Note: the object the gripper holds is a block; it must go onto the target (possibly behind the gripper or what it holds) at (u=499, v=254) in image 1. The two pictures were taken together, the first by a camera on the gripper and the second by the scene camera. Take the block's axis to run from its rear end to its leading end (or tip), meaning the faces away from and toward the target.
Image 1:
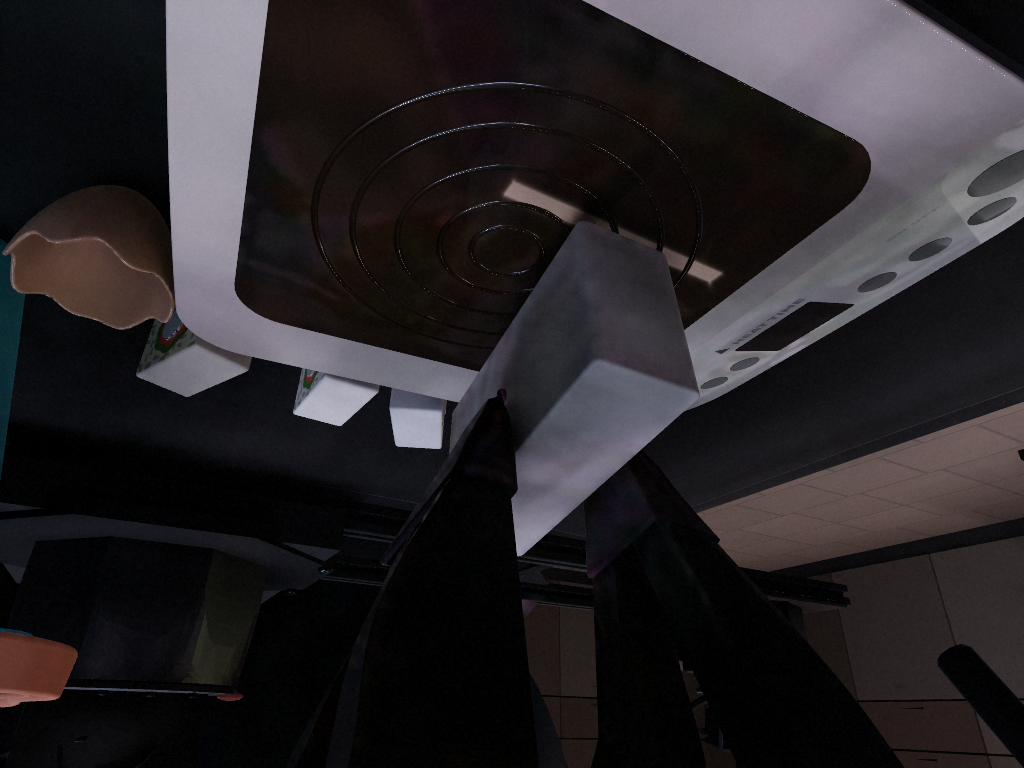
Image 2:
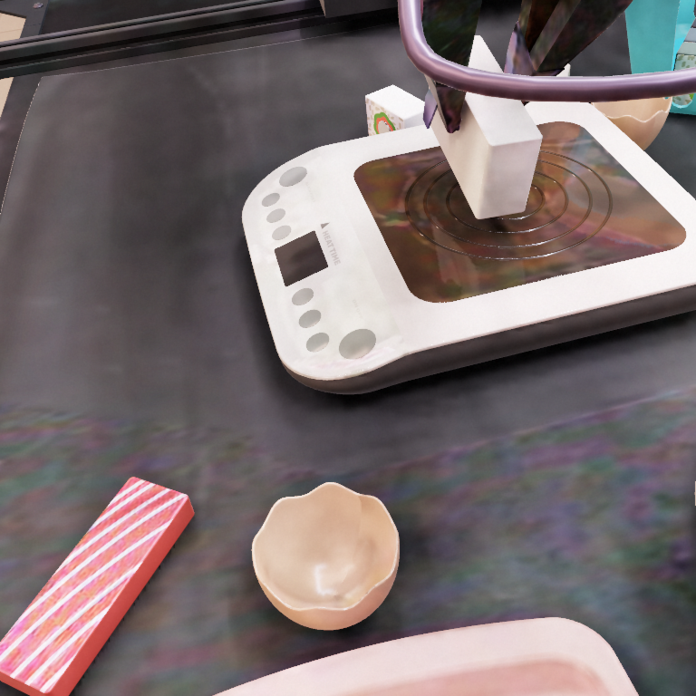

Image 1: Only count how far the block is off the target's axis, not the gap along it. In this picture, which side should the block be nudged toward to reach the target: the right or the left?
It should be nudged toward the left.
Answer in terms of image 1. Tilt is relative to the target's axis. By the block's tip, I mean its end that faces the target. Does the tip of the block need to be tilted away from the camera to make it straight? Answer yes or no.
no
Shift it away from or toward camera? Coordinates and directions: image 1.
Toward
